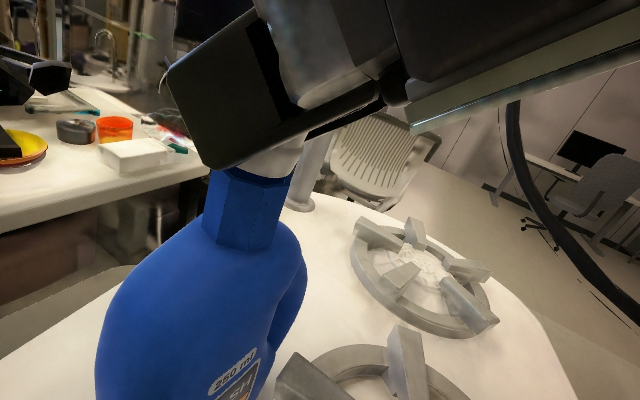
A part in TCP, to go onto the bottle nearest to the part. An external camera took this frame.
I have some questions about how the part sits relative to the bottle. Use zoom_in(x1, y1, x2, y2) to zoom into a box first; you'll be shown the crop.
zoom_in(120, 60, 320, 260)
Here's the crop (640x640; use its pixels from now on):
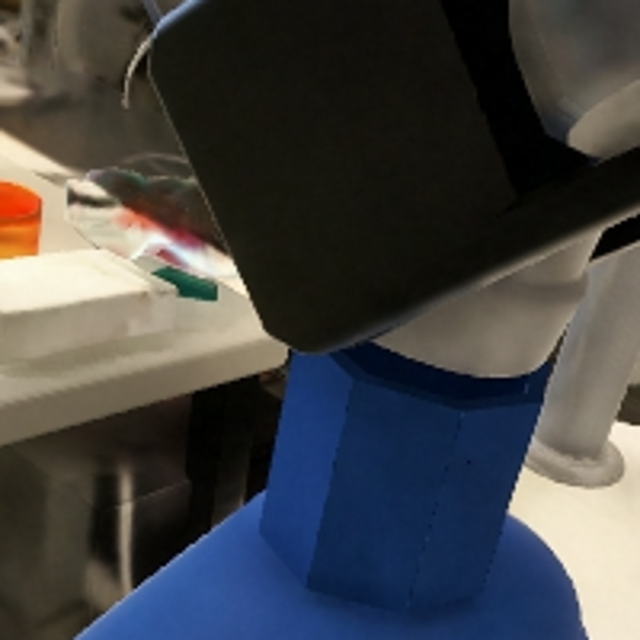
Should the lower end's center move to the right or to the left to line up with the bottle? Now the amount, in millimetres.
right, 3.2 mm
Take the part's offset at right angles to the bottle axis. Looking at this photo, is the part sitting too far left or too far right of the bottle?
It's sitting too far left.
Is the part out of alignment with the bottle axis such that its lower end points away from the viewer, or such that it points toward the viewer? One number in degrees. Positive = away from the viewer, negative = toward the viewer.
3
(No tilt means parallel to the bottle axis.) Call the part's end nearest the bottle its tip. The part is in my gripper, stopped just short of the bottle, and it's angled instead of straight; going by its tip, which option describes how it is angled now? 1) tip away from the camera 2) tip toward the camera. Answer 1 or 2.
1
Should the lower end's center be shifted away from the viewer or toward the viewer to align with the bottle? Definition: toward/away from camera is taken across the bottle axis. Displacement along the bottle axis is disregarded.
toward
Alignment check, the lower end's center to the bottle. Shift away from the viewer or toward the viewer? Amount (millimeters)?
toward, 3.6 mm
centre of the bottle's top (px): [433, 346]
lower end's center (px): [406, 280]
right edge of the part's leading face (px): [547, 349]
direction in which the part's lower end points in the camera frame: [-0.52, 0.75, 0.41]
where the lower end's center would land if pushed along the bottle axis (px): [397, 318]
